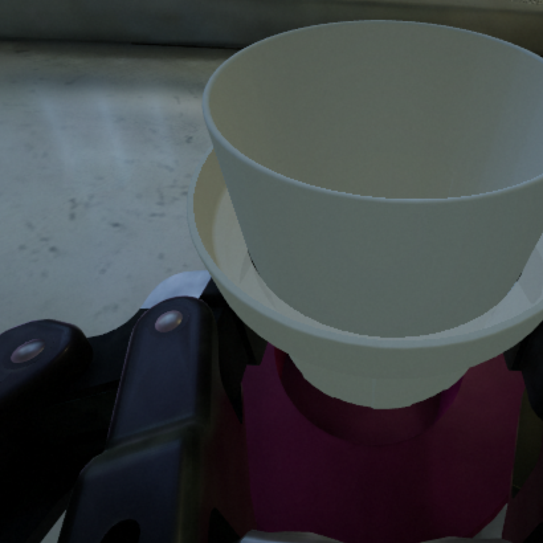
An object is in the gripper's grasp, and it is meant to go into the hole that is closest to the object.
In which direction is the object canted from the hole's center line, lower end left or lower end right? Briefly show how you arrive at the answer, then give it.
Lower end at [380, 301]
50 mm back along its center line: [391, 157]
If it were straight, that would be at [416, 158]
The difference has a component of 24.3 px left
At about 5.34 px/mm, that's 24.3 / 5.34 = 4.6 mm
Its rear end leans asin(4.6 / 50) = 5° that way, so its lower end points right
Answer: right
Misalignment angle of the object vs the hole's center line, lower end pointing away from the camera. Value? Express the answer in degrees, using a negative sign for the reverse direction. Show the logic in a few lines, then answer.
If it were straight, the object would be seen about 33° from end-on
It's seen about 32° from end-on
Its rear end leans 33 - 32 = 1° closer to the camera, so its lower end points farther from the camera
Answer: +1
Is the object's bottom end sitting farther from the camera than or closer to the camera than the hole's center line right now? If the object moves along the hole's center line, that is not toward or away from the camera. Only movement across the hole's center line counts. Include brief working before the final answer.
Lower end at [380, 301], hole at [372, 336]
Gap along the axis ≈ 30.1 mm
Pushed straight in, it lands at [369, 348]
Its miss has a component of 12.1 px closer to the camera
Scale that way ≈ 2.67 px/mm
Offset = 12.1 / 2.67 = 4.5 mm
Answer: closer
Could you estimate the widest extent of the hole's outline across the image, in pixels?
193 px
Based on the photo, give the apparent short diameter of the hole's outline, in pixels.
180 px
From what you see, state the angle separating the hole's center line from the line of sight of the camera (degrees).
27°
